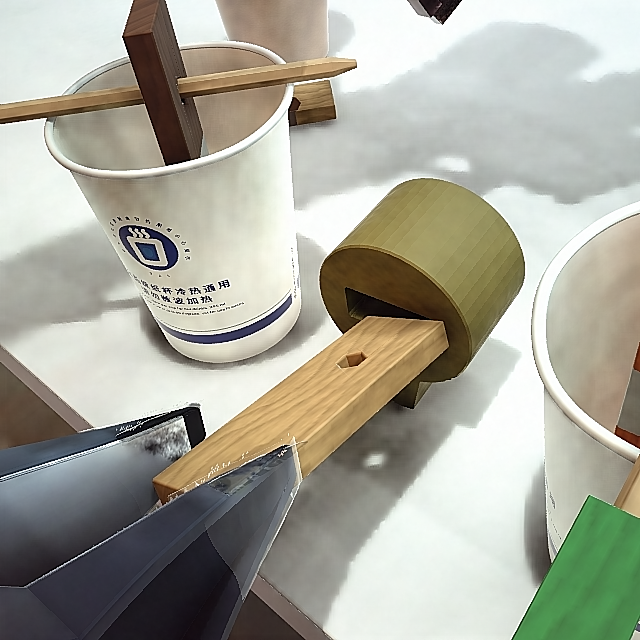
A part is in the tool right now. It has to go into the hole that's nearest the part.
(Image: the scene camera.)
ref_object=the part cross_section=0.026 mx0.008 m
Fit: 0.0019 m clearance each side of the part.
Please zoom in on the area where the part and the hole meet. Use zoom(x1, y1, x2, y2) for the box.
zoom(170, 210, 540, 580)
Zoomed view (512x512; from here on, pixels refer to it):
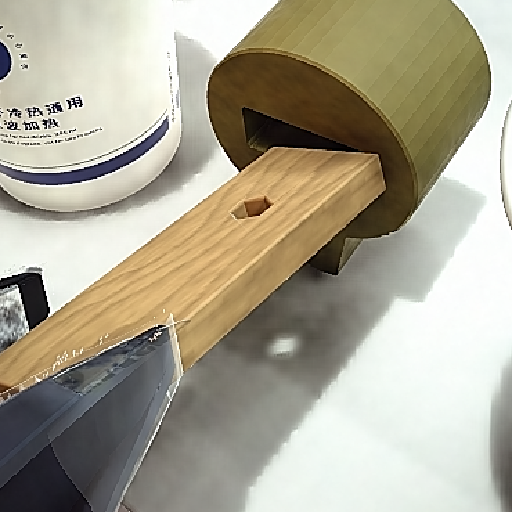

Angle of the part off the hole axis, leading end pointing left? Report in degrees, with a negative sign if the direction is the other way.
-9

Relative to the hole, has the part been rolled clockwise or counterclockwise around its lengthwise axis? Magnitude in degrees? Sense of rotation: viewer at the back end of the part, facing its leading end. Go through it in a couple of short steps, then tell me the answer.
Across its leading end, its midline runs from (324, 148) to (333, 184)
Matched to the hole, that would run from (330, 150) to (327, 182)
So it's rolled about 20° counterclockwise
Answer: counterclockwise, 20°

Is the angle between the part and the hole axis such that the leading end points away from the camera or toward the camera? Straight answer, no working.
away

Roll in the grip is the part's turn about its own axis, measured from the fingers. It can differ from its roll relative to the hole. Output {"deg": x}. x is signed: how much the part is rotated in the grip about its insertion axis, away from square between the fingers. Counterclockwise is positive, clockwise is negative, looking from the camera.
{"deg": 7}

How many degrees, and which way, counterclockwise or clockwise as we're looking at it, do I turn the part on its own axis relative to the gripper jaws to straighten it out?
7 degrees clockwise

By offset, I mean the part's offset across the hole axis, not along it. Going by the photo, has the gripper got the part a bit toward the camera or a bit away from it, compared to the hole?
A bit toward the camera, 2.7 mm.

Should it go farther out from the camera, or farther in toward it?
Farther out from the camera, 2.7 mm.
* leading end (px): (328, 166)
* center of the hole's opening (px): (305, 150)
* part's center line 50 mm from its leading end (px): (163, 303)
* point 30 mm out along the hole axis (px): (221, 252)
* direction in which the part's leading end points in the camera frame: [0.63, -0.45, 0.63]
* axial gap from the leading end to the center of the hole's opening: 1.5 mm
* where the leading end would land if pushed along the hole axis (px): (332, 161)
